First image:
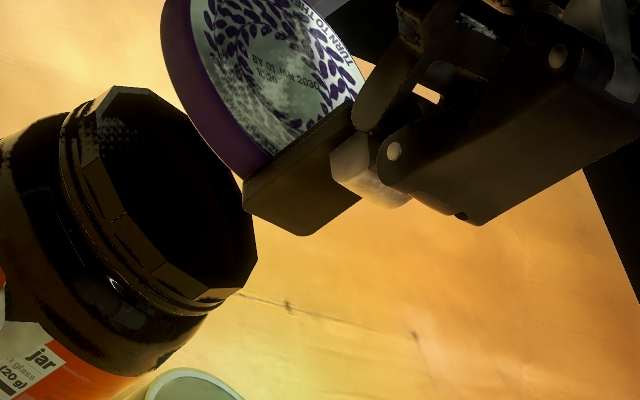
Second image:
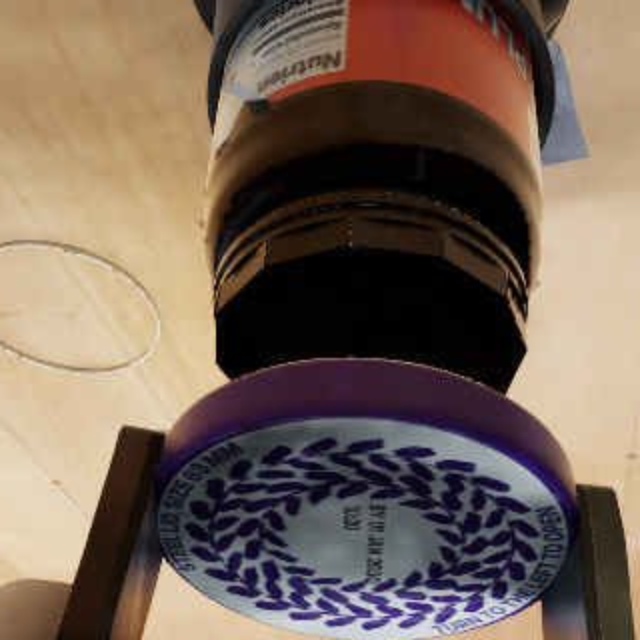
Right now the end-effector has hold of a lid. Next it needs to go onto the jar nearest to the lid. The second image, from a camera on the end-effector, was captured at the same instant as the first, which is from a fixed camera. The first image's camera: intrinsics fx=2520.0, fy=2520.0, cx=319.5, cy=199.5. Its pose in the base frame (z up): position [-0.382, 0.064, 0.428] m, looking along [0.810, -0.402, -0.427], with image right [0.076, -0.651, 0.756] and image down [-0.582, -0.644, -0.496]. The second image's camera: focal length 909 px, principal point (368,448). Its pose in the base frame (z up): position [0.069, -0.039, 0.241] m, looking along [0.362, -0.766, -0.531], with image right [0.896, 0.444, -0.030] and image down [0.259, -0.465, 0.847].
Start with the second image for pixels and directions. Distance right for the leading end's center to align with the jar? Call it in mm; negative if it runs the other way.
-0.2
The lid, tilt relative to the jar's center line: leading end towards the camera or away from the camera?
away
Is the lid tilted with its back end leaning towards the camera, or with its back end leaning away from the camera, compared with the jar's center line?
towards
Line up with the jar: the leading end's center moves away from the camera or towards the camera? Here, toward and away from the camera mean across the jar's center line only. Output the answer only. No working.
away
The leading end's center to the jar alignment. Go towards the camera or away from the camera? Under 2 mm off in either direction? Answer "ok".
away
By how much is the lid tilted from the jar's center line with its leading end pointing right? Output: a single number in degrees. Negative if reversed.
2
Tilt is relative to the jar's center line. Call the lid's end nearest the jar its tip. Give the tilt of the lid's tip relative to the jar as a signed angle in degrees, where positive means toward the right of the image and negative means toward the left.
+2°
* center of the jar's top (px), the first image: (178,185)
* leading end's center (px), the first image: (259,96)
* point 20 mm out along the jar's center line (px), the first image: (237,144)
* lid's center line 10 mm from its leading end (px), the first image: (288,74)
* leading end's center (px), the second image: (365,495)
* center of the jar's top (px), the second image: (369,356)
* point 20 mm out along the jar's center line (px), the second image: (365,445)
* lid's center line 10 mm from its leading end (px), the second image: (361,549)
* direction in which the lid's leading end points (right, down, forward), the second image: [0.06, -0.79, 0.60]
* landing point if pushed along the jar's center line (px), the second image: (371,322)
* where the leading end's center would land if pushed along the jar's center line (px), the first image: (151,171)
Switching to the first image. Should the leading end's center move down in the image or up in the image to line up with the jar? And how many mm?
down, 6.7 mm
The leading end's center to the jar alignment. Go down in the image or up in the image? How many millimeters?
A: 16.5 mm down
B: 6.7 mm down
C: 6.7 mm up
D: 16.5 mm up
B
